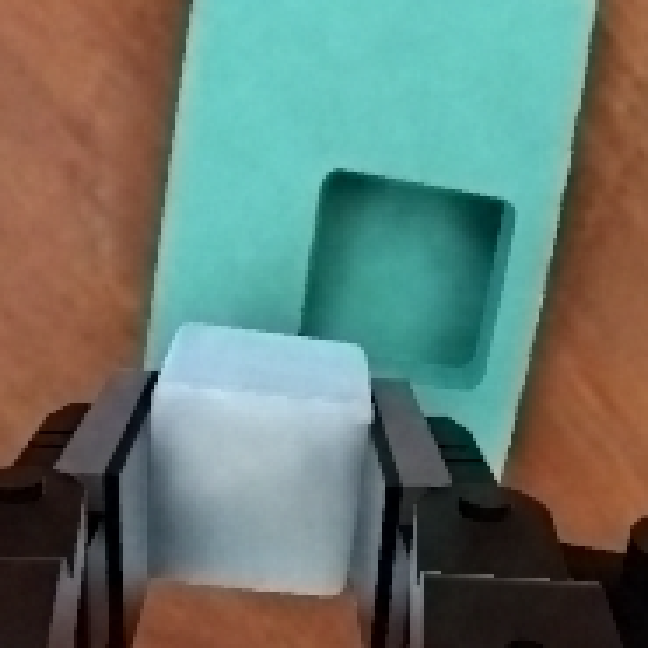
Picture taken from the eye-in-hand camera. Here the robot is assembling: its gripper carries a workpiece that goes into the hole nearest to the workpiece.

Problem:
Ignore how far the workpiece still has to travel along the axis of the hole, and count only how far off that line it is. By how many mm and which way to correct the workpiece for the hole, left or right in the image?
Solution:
19.3 mm right

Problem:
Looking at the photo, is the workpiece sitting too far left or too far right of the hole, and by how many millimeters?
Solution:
Too far left, 19.3 mm

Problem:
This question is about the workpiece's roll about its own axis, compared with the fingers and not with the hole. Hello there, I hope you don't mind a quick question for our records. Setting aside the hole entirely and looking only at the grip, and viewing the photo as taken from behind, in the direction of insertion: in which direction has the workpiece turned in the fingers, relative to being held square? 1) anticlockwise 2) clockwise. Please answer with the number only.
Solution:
2

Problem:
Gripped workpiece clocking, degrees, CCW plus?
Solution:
-5.4°

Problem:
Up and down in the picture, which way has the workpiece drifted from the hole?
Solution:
Down

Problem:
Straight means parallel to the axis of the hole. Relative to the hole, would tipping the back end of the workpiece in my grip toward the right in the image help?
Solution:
No

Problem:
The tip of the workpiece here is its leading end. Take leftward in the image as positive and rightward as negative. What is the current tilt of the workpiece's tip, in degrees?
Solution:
4.8°

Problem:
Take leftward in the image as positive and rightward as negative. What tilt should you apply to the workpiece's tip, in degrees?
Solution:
-4.8°
